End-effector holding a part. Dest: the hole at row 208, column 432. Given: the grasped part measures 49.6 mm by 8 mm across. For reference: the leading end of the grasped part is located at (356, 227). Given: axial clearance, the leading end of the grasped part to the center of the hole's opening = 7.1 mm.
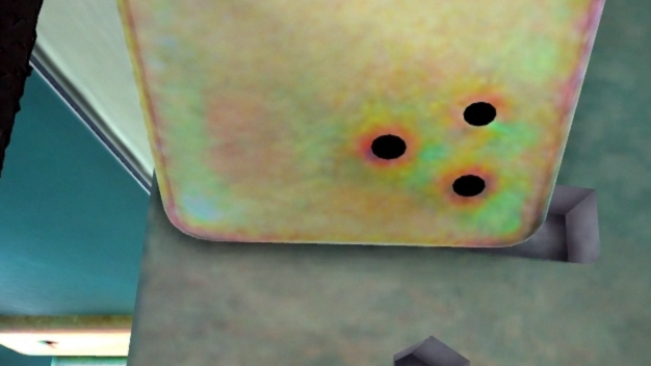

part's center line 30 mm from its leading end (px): (360, 54)
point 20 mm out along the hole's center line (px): (475, 151)
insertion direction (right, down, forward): [-0.25, 0.37, 0.90]
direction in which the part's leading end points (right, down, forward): [-0.05, 0.66, 0.75]
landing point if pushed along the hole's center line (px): (346, 244)
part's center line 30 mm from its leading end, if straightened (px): (414, 129)
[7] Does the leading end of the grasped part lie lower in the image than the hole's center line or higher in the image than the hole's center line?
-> lower
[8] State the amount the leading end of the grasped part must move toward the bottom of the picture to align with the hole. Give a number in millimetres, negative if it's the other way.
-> -6.9
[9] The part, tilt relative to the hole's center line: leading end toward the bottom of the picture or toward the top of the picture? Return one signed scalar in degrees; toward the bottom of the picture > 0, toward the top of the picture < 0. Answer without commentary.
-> 19
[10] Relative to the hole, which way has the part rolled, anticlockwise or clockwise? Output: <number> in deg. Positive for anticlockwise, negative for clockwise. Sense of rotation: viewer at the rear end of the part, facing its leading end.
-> -1
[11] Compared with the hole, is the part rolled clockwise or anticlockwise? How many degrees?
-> clockwise, 1°
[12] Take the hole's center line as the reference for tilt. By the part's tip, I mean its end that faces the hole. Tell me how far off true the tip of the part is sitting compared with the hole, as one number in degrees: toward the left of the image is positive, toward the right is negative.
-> -11°
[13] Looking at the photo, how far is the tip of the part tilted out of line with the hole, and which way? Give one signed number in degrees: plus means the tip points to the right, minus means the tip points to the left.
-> 11°
